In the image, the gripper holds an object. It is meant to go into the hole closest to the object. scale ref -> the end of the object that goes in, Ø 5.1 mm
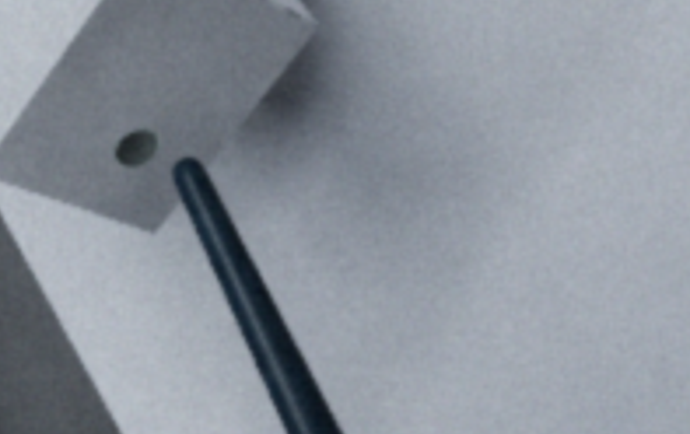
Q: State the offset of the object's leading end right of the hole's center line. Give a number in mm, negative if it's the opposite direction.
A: 4.4
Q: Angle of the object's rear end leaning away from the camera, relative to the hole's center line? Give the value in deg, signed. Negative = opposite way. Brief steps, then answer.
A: If it were straight, the object would be seen about 46° from end-on
It's seen about 60° from end-on
Its rear end leans 60 - 46 = 14° farther from the camera, so its leading end points closer to the camera
So: 14
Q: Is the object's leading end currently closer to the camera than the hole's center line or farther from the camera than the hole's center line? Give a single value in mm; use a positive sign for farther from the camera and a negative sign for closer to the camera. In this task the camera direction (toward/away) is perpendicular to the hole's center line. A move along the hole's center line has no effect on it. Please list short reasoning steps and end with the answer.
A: Leading end at (183, 161), hole at (136, 148)
Gap along the axis ≈ 9.2 mm
Pushed straight in, it lands at (157, 120)
Its miss has a component of 13.8 px closer to the camera
Scale that way ≈ 5.29 px/mm
Offset = 13.8 / 5.29 = 2.6 mm
So: -2.6
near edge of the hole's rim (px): (128, 134)
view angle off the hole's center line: 45 degrees
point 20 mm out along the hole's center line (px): (192, 242)
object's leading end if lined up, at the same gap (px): (161, 190)
